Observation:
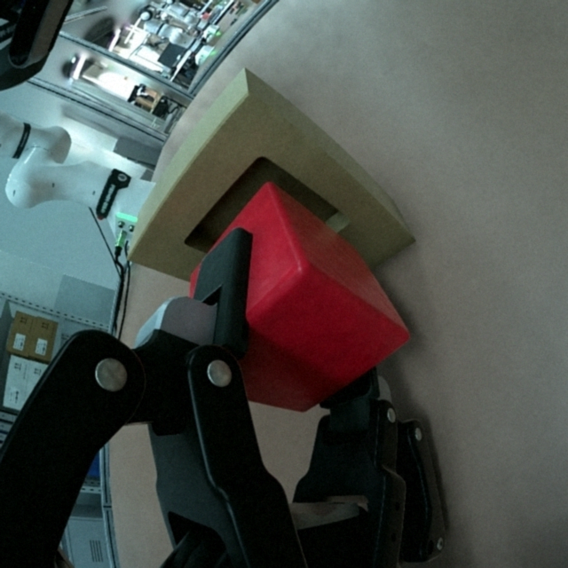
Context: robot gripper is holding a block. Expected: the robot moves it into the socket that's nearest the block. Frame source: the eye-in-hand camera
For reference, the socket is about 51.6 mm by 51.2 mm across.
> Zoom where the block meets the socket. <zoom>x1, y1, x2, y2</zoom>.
<zoom>120, 130, 460, 470</zoom>
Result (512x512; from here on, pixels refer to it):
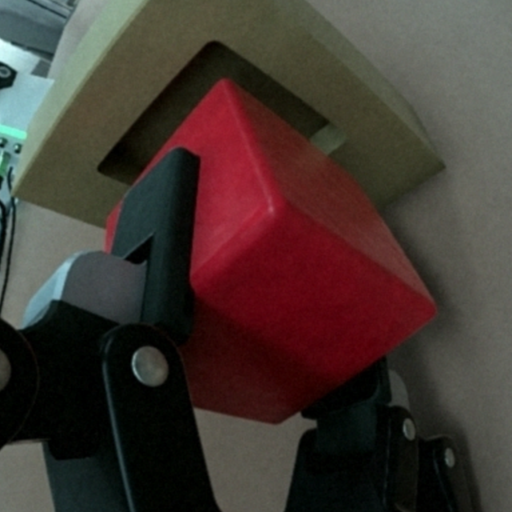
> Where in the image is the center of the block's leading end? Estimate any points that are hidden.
(233, 196)
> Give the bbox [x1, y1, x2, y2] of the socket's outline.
[93, 36, 350, 226]
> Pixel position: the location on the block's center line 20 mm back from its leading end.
(247, 247)
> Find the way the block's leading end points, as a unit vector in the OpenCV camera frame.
[-0.19, -0.63, 0.75]
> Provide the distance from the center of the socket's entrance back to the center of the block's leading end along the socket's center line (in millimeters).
12.9 mm
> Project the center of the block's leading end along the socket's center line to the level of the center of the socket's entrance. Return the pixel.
(227, 161)
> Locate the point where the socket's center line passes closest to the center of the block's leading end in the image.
(228, 187)
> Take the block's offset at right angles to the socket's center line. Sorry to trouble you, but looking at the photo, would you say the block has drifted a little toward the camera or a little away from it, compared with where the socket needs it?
away
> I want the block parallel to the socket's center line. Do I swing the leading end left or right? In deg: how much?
right, 4°
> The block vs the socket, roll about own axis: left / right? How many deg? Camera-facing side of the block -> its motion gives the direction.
right, 1°
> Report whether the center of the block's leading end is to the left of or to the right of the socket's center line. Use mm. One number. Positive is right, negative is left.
0.9
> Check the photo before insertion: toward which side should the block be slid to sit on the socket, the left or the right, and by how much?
The left, 0.9 mm
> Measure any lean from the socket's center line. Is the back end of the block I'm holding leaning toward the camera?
Yes.
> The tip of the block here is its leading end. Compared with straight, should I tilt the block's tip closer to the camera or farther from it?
Closer to the camera.
